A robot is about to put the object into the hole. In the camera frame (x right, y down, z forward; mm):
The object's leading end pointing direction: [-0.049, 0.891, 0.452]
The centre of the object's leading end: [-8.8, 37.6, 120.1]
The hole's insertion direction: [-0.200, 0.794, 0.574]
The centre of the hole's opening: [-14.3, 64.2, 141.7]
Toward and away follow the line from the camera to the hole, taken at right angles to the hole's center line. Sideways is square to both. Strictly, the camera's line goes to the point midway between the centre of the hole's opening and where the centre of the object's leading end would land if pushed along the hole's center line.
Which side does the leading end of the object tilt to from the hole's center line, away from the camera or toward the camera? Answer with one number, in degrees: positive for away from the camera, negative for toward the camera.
-8

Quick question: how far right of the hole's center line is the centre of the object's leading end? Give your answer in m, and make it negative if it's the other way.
-0.0012

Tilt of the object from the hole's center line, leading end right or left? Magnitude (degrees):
right, 10 degrees

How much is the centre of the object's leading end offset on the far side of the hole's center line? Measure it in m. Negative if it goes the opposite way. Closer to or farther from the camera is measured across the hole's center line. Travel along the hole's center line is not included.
-0.0021
